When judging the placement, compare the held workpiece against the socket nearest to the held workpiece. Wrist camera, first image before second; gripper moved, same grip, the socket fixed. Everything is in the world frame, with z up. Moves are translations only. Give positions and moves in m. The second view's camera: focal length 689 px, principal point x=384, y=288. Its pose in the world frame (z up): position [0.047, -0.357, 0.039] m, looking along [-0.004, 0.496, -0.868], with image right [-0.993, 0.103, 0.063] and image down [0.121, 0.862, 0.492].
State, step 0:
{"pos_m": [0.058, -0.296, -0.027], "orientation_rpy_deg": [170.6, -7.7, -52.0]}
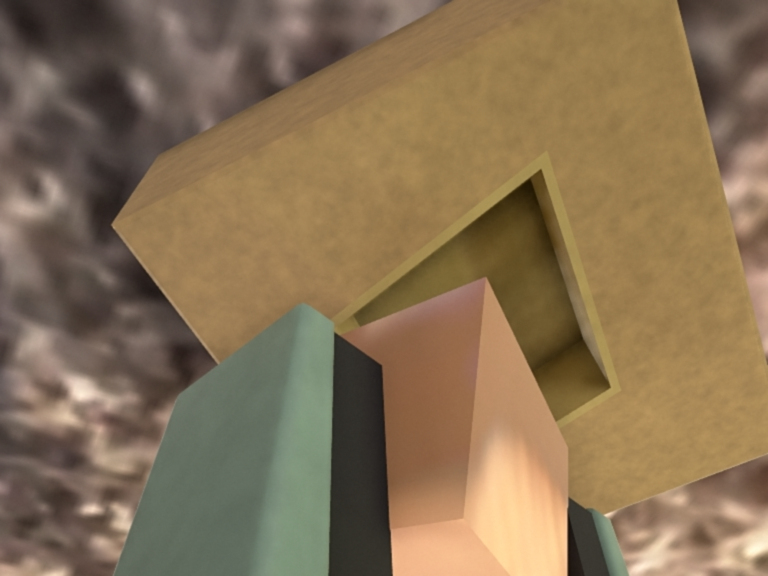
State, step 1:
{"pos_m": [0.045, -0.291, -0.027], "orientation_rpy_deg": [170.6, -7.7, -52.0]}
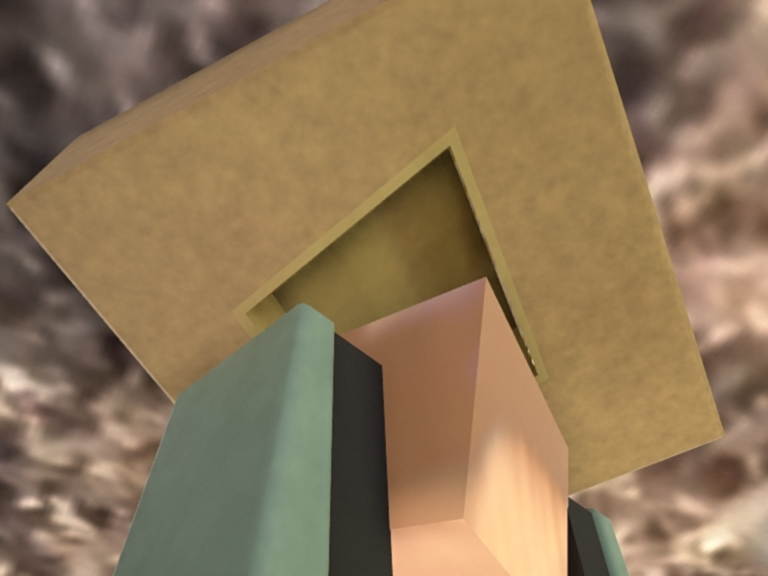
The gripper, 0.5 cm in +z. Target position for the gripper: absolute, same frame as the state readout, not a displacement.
[0.045, -0.291, -0.022]

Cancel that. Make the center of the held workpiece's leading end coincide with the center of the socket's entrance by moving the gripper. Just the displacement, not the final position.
[0.002, -0.002, -0.013]

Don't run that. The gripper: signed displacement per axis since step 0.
[-0.013, 0.005, 0.000]
